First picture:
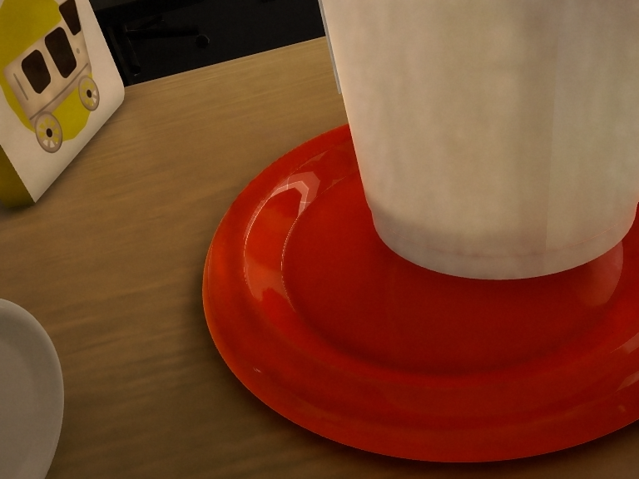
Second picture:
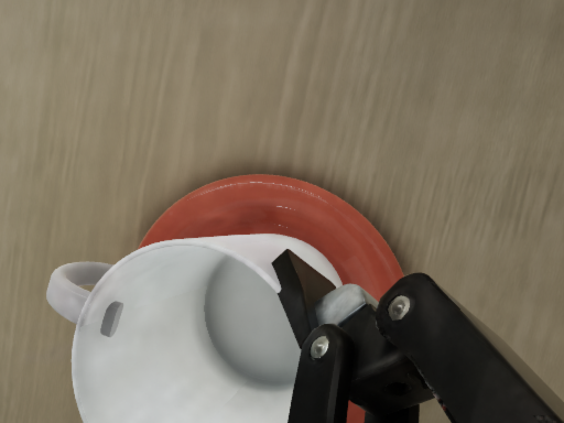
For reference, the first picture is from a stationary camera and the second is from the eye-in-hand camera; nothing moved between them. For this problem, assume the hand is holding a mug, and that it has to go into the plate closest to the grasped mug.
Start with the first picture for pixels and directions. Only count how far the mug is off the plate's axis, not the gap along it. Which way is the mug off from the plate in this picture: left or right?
right
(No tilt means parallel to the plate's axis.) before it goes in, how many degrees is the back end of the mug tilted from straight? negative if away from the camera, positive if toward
-4.5°
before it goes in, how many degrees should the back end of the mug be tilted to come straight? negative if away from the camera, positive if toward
+4.5°
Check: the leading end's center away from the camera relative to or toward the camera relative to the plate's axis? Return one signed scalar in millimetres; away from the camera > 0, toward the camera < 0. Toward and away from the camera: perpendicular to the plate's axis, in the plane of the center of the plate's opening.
-2.4
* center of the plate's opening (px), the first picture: [441, 215]
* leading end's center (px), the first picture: [496, 202]
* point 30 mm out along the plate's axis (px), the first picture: [434, 117]
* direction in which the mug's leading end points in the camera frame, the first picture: [0.18, 0.81, 0.56]
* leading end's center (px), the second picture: [274, 308]
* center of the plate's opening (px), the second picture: [256, 328]
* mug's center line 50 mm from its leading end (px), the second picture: [233, 340]
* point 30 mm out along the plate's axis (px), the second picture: [237, 350]
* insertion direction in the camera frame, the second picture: [0.20, -0.06, 0.98]
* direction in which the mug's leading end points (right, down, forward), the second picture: [0.27, -0.03, 0.96]
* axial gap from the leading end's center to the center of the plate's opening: 5.3 mm
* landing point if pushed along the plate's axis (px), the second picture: [277, 305]
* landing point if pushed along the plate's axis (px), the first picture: [496, 218]
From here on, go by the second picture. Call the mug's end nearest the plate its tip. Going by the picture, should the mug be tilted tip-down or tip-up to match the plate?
tip-up
